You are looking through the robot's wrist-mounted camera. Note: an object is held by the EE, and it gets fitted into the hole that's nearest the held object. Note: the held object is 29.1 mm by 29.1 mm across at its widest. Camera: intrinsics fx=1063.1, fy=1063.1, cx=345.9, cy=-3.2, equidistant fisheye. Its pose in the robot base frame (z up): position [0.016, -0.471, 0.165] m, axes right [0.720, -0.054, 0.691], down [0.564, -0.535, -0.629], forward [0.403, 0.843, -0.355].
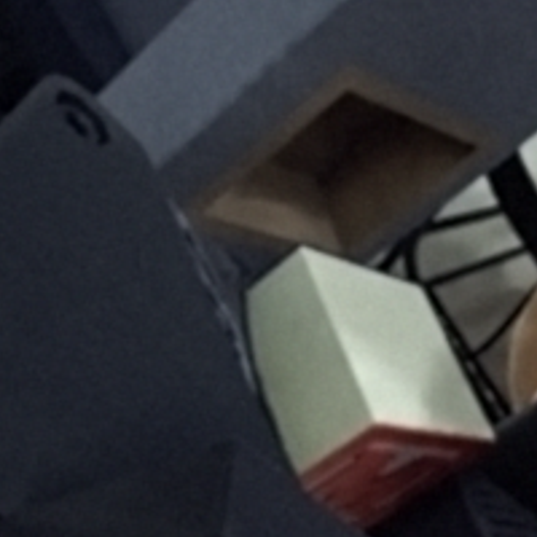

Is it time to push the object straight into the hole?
Not yet. Swing the object's tail end 4° left and 3° to the far side, pivoting on its leading end. Turn it 4° counterclockwise, as seen from its tail end. Move the object 14.0 mm right and 5.4 mm to the near side. Then push it straight in.
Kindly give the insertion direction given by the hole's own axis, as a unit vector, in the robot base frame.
[-0.33, 0.94, 0.00]
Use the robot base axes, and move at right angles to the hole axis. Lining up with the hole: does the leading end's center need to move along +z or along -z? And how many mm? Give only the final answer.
14.5 mm +z
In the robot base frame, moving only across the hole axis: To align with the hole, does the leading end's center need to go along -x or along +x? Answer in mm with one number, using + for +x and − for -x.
3.5
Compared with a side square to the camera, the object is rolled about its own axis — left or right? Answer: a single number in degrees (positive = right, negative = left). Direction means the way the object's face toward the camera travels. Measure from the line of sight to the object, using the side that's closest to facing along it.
-33
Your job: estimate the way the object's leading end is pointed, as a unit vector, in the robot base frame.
[-0.33, 0.94, -0.09]
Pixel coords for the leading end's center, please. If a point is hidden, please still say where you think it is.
(296, 317)
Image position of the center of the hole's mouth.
(343, 180)
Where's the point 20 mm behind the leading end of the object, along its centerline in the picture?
(341, 427)
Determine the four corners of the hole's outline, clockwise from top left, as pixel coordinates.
(201, 213), (347, 88), (479, 147), (341, 253)
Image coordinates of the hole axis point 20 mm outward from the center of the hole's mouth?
(382, 286)
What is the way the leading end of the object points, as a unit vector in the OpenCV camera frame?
[-0.35, -0.63, 0.69]
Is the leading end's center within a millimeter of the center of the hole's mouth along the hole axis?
no
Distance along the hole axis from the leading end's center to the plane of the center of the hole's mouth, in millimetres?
17.7 mm
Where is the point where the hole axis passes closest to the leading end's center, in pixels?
(378, 273)
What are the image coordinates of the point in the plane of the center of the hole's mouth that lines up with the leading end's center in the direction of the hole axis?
(267, 224)
